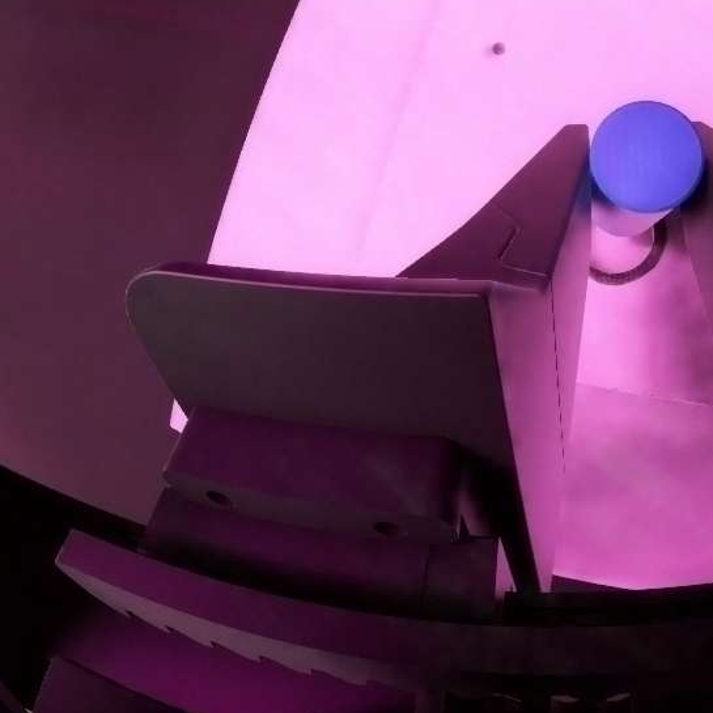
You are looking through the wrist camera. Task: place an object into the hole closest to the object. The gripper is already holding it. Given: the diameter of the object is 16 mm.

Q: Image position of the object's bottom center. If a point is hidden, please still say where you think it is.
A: [623, 200]
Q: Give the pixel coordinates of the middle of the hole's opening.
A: [614, 233]
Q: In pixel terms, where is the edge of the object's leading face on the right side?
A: [661, 199]
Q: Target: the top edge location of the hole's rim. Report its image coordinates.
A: [613, 194]
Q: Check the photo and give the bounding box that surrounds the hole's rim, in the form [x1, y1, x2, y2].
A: [574, 195, 654, 273]
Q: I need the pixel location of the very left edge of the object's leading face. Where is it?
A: [586, 200]
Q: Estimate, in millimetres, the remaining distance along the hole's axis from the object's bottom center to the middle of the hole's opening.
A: Unclear from nearly end-on: probably 0 to 5 mm. A side view would help.
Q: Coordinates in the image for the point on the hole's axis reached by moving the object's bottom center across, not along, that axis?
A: [614, 232]
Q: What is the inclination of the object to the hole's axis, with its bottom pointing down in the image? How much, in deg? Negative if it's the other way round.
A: -5
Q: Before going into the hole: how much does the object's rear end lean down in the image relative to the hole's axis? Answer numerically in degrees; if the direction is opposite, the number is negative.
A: 5
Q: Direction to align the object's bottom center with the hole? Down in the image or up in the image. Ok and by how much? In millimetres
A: Down, 7 mm
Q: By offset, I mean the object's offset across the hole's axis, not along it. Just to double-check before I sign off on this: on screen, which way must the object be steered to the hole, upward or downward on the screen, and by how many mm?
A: Downward, 7 mm
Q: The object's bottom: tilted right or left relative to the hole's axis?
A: Left
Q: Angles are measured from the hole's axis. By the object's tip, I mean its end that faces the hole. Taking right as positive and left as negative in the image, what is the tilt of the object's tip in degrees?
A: -4°
